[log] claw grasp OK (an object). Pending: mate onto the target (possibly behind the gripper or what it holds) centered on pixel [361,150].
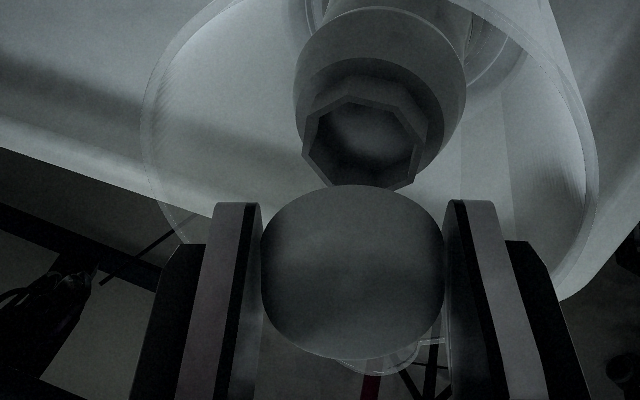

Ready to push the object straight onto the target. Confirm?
Not yet. Tilt the object's rear end 11 degrees left and 3 degrees farther from the camera, pivoting on its leading end. Shift the object 3.4 mm left and 2.9 mm closer to the camera. Then guide it straight on.
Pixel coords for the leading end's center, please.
(351, 257)
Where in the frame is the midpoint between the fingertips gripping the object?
(351, 227)
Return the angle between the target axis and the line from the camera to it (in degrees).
37 degrees
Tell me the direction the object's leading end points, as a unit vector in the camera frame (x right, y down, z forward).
[0.02, -0.64, 0.77]
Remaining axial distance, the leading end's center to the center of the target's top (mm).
25.9 mm
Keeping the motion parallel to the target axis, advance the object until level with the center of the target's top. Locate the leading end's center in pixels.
(374, 165)
